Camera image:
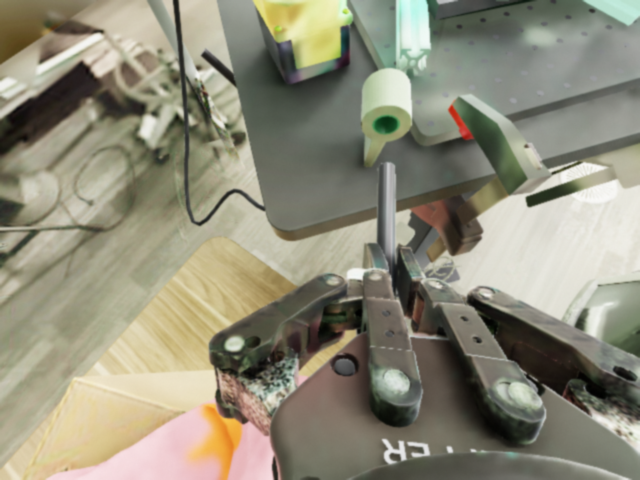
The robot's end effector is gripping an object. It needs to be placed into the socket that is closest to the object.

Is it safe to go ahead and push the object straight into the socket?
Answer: Yes. It's lined up and straight, so guide it straight in.
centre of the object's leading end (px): (386, 166)
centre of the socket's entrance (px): (386, 125)
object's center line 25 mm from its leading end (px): (386, 198)
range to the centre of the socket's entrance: 23.2 cm
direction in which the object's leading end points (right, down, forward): [0.09, -0.91, 0.39]
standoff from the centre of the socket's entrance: 35.6 mm
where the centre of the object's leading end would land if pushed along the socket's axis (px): (386, 124)
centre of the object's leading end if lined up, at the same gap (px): (386, 166)
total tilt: 1 degree
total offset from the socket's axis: 0.4 mm
